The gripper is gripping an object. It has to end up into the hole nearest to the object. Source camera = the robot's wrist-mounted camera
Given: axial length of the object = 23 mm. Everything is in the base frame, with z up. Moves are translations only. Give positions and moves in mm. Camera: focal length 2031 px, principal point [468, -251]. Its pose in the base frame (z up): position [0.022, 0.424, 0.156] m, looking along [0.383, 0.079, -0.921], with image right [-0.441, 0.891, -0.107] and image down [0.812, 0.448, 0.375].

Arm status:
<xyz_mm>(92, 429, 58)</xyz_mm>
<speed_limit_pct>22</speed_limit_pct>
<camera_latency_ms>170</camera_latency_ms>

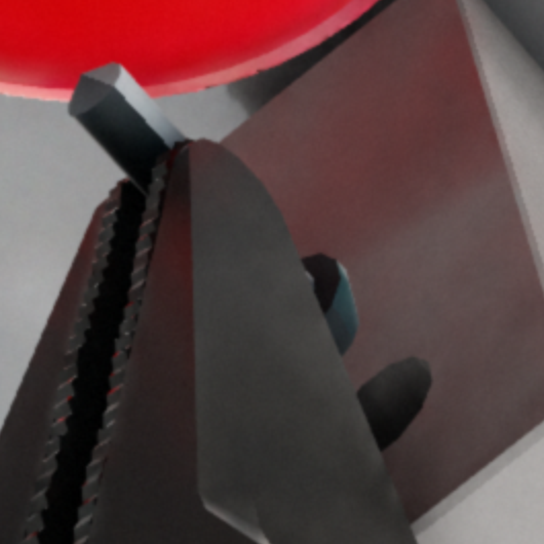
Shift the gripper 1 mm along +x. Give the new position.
(93, 429, 58)

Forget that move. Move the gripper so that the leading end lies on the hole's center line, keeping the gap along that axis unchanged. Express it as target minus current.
(0, 0, 0)
